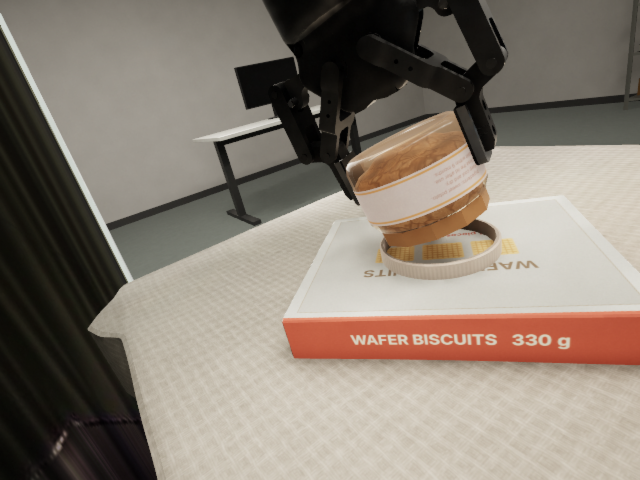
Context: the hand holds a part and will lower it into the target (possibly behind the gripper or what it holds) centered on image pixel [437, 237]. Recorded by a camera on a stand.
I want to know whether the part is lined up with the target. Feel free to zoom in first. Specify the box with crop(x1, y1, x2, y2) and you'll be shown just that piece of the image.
crop(360, 100, 570, 310)
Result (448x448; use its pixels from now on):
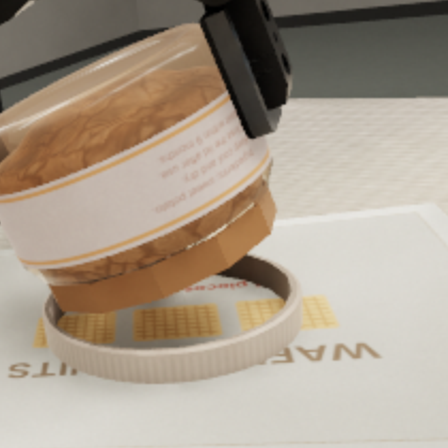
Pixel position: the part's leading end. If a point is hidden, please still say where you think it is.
(158, 254)
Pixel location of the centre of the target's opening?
(164, 293)
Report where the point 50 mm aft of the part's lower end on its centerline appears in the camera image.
(98, 117)
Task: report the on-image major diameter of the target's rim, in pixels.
241 px
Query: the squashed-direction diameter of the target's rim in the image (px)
98 px
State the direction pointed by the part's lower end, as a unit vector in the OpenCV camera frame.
[0.46, 0.85, 0.24]
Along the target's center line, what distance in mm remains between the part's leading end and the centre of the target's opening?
14.0 mm
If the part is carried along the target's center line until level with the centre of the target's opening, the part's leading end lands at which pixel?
(162, 292)
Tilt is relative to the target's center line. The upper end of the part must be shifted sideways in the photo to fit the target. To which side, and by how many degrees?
Right, 16°
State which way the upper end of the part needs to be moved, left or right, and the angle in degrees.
Right, 16 degrees
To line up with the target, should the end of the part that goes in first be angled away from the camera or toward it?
away
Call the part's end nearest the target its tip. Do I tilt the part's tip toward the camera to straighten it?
No.
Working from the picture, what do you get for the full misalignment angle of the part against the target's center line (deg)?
16°
